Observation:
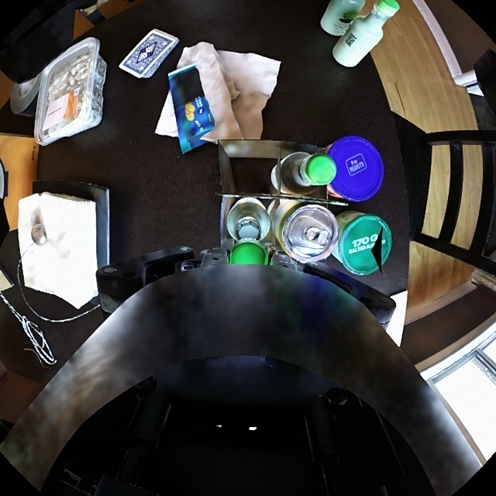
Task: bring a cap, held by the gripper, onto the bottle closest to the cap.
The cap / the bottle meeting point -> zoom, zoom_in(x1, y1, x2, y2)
zoom_in(200, 200, 300, 300)
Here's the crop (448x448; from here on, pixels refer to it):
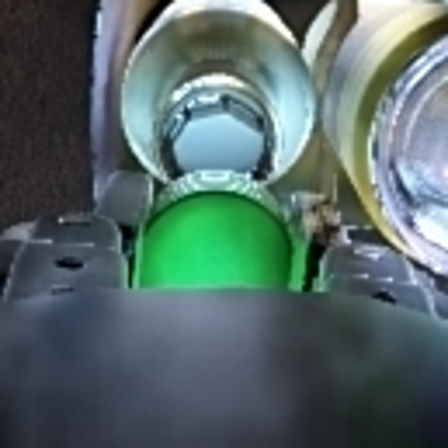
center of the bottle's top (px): (217, 162)
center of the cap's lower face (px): (214, 241)
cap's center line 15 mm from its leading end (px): (215, 264)
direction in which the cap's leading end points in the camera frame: [0.00, -0.21, 0.98]
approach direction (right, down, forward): [0.01, -0.27, 0.96]
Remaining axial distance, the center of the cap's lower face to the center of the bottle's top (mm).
Unclear from nearly end-on: probably 0 to 13 mm. A side view would help.
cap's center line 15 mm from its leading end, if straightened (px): (214, 269)
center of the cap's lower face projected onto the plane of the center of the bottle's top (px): (215, 231)
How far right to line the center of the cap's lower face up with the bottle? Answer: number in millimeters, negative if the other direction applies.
0
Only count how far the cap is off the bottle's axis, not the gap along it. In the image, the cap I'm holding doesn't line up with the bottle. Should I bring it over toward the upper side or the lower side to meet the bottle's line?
upper
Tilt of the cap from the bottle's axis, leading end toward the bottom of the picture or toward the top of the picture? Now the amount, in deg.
down, 3 degrees
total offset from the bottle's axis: 13 mm
